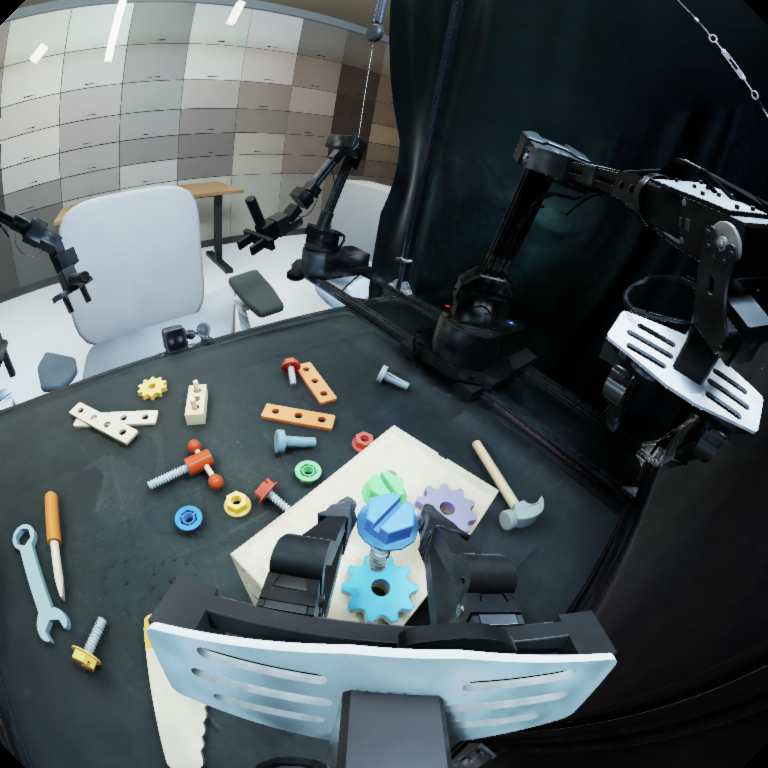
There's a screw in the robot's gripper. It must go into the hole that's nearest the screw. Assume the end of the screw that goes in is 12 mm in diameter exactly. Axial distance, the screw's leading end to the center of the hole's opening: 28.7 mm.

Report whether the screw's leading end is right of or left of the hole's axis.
left

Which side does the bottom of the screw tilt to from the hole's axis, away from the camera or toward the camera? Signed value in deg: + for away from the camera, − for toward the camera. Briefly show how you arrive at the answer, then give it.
Bottom at [377, 565]
50 mm back along its center line: [389, 521]
If it were straight, that would be at [391, 527]
The difference has a component of 4.6 px away from the camera
At about 1.58 px/mm, that's 4.6 / 1.58 = 2.9 mm
Its rear end leans asin(2.9 / 50) = 3° that way, so its bottom points toward the camera
Answer: -3

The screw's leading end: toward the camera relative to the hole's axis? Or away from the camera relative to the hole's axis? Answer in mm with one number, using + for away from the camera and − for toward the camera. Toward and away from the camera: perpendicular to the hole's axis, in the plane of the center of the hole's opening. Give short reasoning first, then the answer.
Bottom at [377, 565], hole at [380, 587]
Gap along the axis ≈ 28.7 mm
Pushed straight in, it lands at [371, 581]
Its miss has a component of 2.1 px away from the camera
Scale that way ≈ 1.28 px/mm
Offset = 2.1 / 1.28 = 1.6 mm
Answer: 1.6
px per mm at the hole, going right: 1.4
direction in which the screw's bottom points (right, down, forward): [-0.14, 0.83, 0.54]
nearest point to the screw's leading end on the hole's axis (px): [387, 572]
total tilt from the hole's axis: 4°
